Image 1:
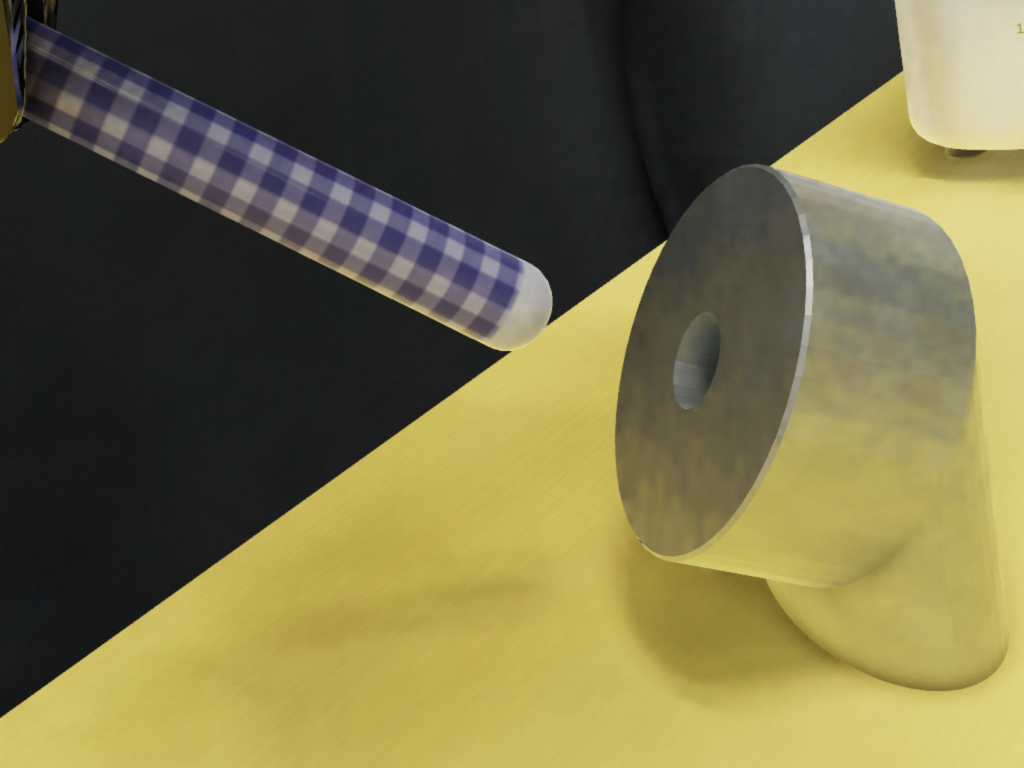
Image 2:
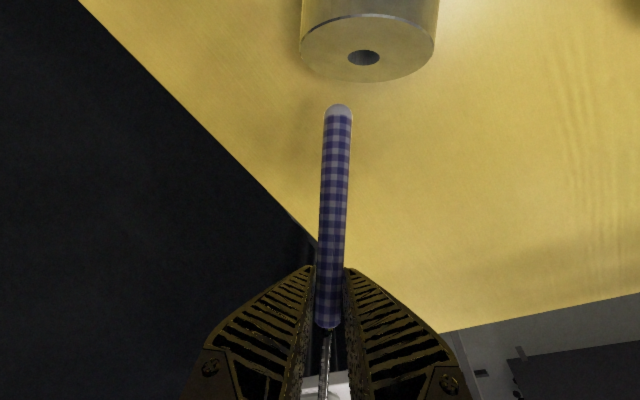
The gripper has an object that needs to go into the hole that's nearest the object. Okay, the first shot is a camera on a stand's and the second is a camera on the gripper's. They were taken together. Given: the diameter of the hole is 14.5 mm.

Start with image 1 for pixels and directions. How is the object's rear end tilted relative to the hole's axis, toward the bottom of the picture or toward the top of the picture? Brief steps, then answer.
Leading end at (543, 323)
50 mm back along its center line: (232, 163)
If it were straight, that would be at (204, 242)
The difference has a component of 82.5 px toward the top of the picture
At about 7.41 px/mm, that's 82.5 / 7.41 = 11.1 mm
Its rear end leans asin(11.1 / 50) = 13° that way, so its leading end points toward the bottom of the picture
Answer: up
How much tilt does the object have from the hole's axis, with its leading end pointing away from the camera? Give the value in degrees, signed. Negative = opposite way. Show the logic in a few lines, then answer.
If it were straight, the object would be seen about 73° from end-on
It's seen about 69° from end-on
Its rear end leans 73 - 69 = 4° nearer to the camera, so its leading end points further from the camera
Answer: 4
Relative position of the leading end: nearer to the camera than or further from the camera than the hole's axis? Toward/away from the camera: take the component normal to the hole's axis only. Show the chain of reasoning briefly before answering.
Image 1: leading end at (543, 323), hole at (696, 360)
Image 2: leading end at (338, 105), hole at (363, 58)
Let g be the gap along the axis, d the offset away from image 1's camera, and s the offset downward in image 1
s ≈ -0.2 mm
In image 1 it looks 23.2 mm out along the axis: 0.91 g + 0.42 d = 23.2
In image 2 it looks -9.6 mm across the axis (right is positive): -0.99 d + 0.16 s = -9.6
Solving: g = 21.0 mm, d = 9.7 mm
Answer: further
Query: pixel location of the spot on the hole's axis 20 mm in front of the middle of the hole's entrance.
(569, 330)
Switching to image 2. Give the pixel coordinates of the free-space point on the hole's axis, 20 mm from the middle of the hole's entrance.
(359, 103)
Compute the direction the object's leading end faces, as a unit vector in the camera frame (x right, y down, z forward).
[0.06, -0.99, 0.15]
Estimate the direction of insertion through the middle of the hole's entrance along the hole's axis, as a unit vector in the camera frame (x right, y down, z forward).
[0.08, -0.99, -0.09]
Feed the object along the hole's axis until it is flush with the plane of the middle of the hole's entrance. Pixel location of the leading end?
(342, 59)
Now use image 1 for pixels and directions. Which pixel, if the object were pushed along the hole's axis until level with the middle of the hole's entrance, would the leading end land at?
(670, 353)
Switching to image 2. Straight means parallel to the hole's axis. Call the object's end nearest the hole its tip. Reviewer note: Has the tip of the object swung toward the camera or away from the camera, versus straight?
The tip has swung 14° away from the camera.
